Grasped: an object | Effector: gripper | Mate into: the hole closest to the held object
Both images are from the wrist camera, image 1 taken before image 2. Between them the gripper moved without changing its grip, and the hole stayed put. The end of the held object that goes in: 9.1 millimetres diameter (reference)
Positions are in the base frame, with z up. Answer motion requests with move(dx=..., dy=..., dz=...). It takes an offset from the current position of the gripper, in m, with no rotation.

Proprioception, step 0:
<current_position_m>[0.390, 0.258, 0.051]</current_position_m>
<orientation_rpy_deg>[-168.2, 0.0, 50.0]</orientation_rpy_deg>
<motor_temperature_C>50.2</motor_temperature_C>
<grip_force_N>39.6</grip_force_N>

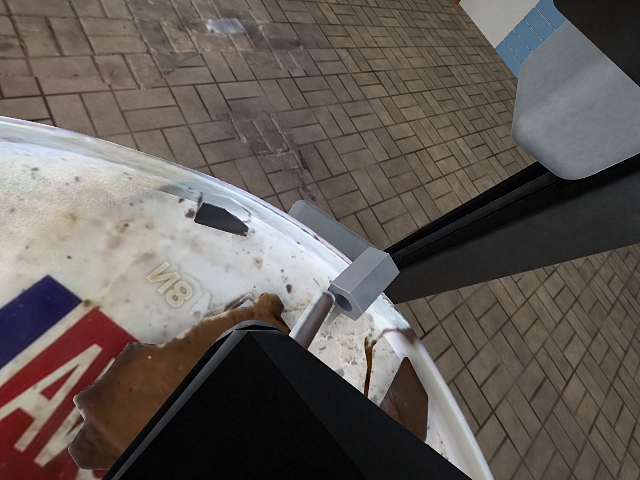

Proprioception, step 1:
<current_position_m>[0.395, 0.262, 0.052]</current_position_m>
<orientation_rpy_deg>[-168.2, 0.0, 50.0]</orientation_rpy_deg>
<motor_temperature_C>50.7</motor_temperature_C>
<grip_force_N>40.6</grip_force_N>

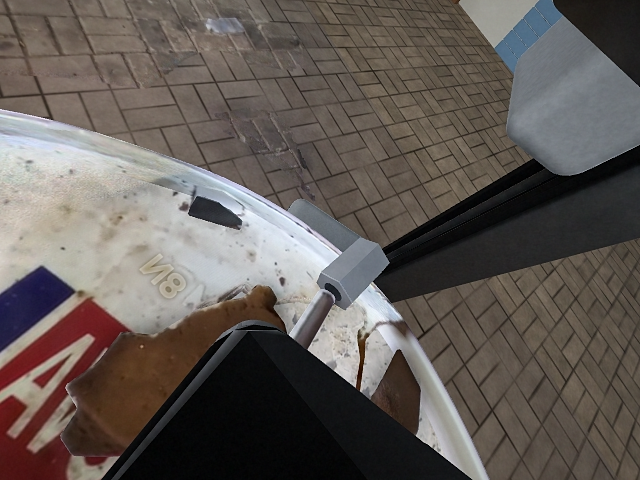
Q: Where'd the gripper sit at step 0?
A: [0.390, 0.258, 0.051]

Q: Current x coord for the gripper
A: 0.395 m
